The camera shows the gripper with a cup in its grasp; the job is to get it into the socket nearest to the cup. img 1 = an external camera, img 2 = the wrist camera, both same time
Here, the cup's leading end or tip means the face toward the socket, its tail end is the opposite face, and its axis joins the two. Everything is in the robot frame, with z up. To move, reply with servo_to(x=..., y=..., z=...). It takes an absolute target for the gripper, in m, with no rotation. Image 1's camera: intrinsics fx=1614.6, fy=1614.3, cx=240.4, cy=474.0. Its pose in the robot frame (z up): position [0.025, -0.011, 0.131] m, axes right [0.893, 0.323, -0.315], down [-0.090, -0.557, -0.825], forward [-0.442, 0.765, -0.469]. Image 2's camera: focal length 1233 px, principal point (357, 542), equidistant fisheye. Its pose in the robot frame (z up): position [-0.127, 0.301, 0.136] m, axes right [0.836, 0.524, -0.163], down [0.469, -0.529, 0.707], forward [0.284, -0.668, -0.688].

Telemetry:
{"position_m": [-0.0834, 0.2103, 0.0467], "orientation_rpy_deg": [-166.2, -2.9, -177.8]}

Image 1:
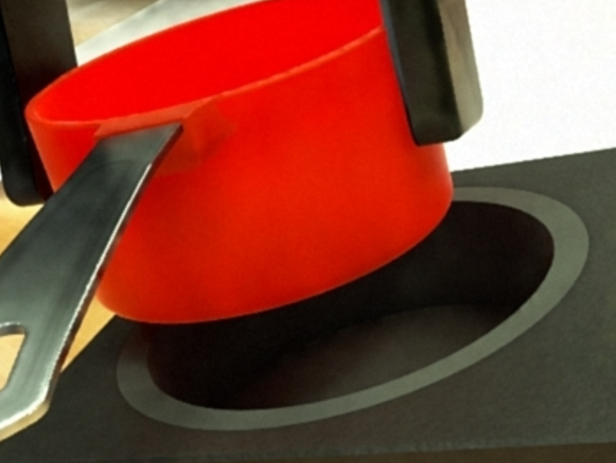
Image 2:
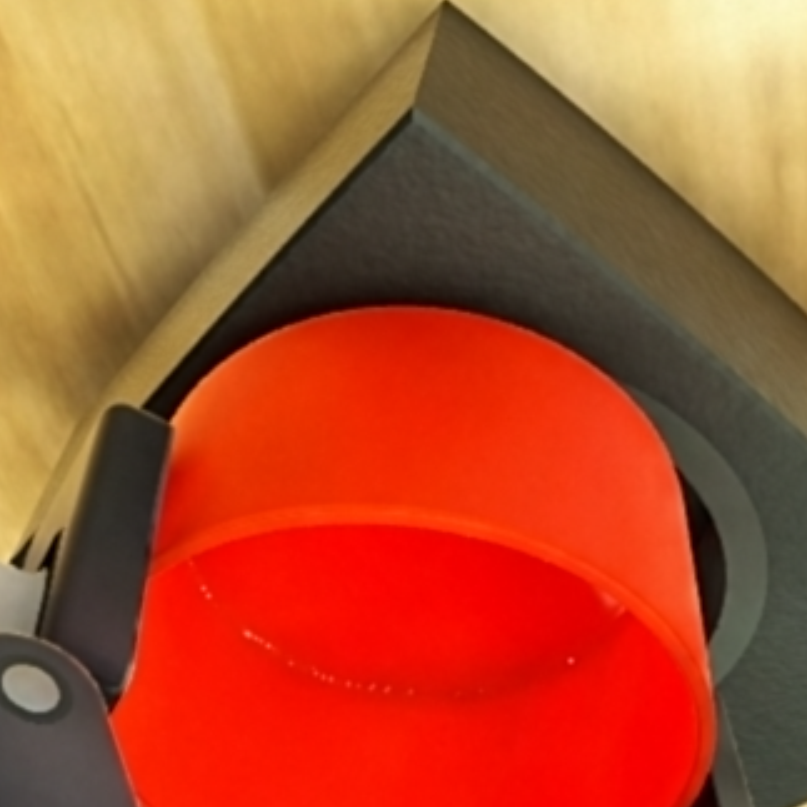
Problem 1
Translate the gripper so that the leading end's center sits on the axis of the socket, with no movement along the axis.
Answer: servo_to(x=-0.0695, y=0.1998, z=0.0467)
